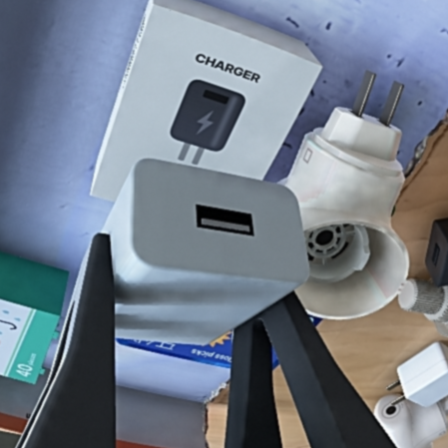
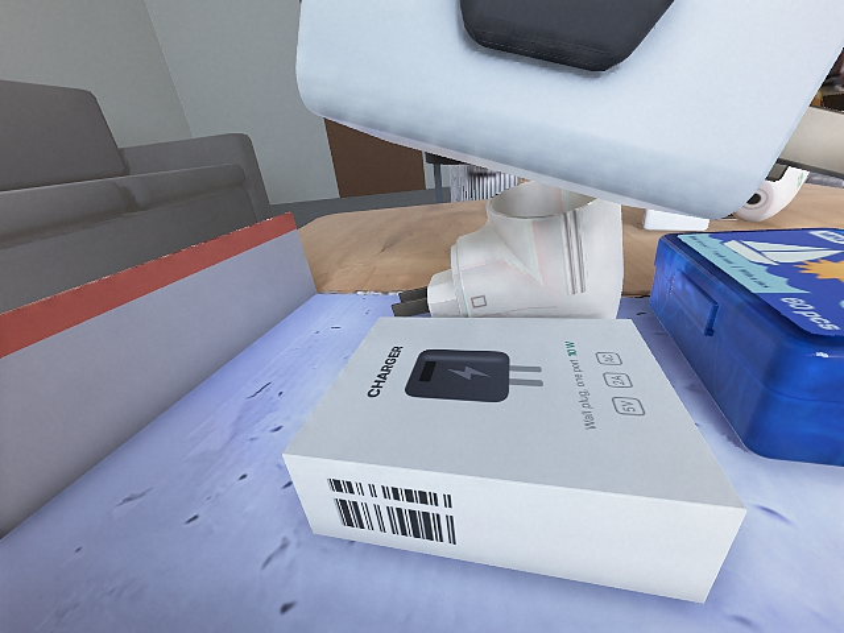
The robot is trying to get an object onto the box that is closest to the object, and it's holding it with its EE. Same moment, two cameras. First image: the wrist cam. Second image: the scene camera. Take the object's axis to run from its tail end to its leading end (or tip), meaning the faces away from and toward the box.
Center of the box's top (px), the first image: (199, 134)
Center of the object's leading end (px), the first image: (180, 222)
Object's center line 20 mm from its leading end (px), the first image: (183, 297)
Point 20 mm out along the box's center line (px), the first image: (204, 168)
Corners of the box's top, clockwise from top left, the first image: (152, 2), (324, 66), (232, 235), (88, 196)
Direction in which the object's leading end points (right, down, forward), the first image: [0.02, -0.86, 0.51]
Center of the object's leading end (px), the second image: (500, 169)
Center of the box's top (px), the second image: (488, 373)
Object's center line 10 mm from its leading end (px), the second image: (523, 95)
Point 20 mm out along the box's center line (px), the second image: (486, 293)
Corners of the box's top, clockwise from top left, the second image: (378, 316), (632, 318), (753, 513), (278, 455)
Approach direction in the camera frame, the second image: [0.11, 0.89, 0.45]
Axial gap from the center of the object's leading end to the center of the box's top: 43.7 mm
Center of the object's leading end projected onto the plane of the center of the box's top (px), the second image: (502, 394)
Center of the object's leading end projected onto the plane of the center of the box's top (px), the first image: (176, 136)
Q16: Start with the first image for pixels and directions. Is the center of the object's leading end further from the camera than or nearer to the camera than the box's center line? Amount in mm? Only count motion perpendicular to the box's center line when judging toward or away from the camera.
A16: Further, 0.1 mm
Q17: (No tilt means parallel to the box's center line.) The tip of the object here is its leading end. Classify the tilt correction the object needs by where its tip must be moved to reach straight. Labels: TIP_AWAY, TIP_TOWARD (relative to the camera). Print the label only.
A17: TIP_AWAY
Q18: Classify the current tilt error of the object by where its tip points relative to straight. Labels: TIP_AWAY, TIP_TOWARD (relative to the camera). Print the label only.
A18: TIP_TOWARD
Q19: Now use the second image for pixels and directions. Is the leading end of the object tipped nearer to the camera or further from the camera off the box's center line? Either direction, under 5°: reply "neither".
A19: Nearer
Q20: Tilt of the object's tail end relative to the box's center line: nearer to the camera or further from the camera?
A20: Further
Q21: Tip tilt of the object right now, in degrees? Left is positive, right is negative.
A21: +19°
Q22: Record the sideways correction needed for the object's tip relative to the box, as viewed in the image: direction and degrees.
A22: Right, 19°
